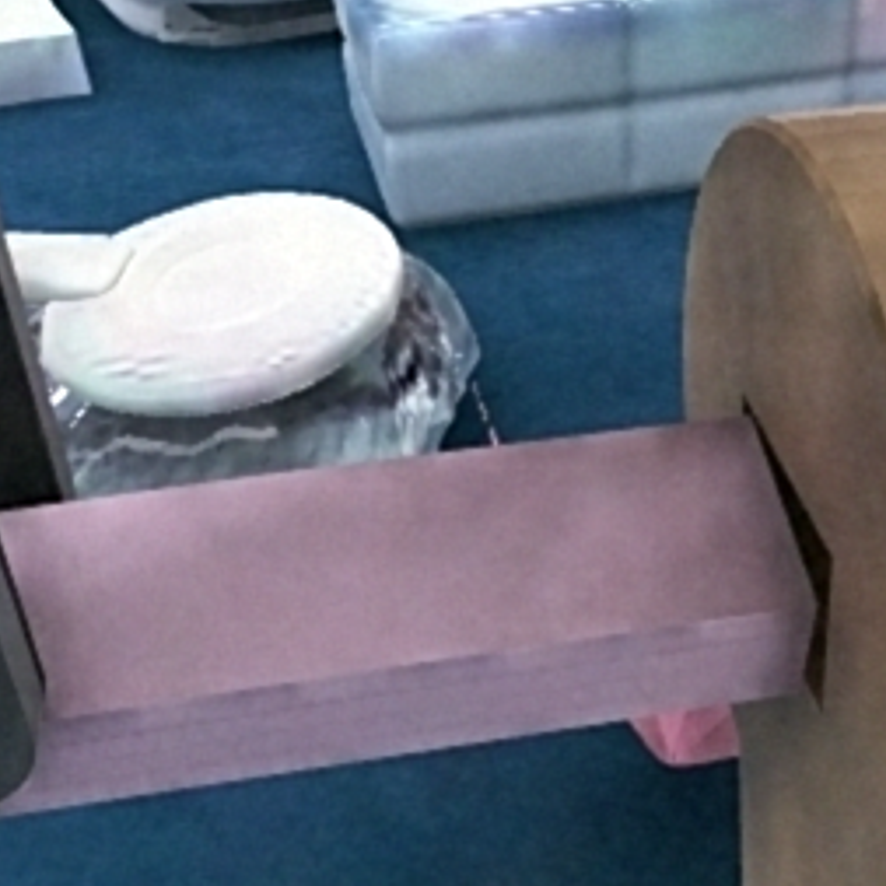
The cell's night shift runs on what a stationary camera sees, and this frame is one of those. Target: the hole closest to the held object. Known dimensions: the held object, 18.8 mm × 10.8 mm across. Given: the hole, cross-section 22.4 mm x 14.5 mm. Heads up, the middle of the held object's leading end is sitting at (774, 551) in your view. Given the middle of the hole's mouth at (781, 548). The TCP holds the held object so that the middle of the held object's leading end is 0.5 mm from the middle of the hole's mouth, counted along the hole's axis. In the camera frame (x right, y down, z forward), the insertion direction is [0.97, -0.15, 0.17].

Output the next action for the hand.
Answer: Turn the held object 14.3° anticlockwise, as seen from its rear end. Then guide it straight in.
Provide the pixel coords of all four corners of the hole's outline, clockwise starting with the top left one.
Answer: (743, 392), (832, 557), (822, 715), (740, 540)
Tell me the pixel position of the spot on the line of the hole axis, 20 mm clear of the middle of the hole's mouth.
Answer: (521, 587)
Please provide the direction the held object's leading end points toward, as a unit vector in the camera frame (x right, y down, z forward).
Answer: [0.98, -0.13, 0.17]
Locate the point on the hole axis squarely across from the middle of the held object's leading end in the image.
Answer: (774, 549)
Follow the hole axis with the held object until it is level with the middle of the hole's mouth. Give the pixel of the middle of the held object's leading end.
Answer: (780, 550)
